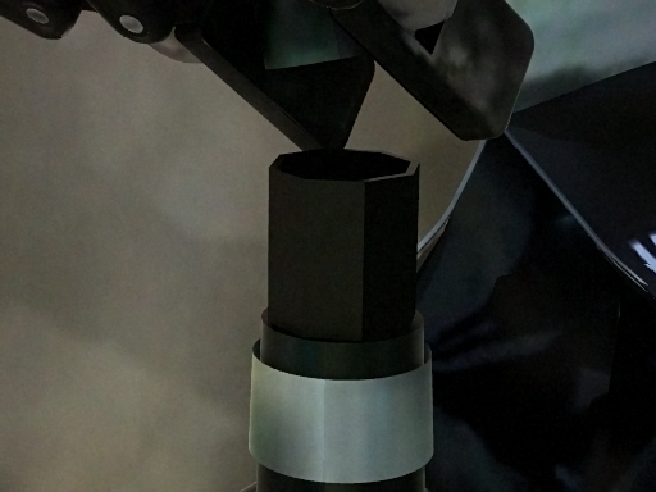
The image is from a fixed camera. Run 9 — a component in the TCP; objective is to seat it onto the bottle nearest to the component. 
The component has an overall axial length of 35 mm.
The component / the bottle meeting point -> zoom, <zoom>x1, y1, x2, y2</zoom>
<zoom>190, 0, 460, 270</zoom>
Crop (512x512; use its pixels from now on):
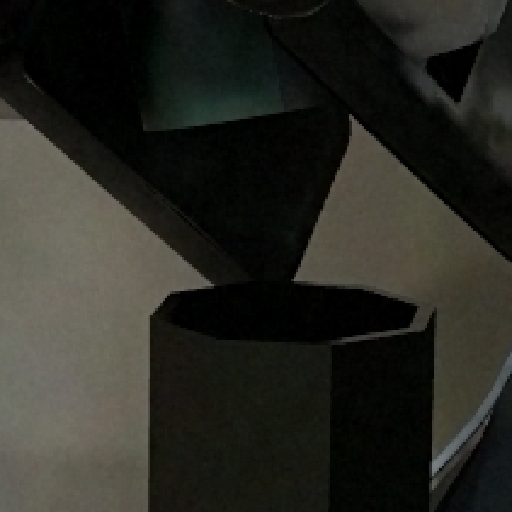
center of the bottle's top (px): [294, 311]
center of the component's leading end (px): [318, 99]
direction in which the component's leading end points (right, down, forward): [0.18, 0.97, 0.14]
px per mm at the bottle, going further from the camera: 2.5
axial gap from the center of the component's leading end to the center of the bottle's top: 1.81 cm
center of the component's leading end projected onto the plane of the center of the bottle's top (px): [314, 304]
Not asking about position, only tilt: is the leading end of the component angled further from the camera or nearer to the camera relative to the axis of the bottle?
nearer
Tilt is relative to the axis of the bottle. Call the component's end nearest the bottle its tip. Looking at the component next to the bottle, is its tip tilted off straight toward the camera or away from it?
Its tip is tilted off toward the camera.
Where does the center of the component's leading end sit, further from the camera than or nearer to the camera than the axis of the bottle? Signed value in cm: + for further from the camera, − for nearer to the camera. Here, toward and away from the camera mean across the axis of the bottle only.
0.29
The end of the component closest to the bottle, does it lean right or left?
It leans right.
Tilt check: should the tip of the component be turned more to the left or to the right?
left
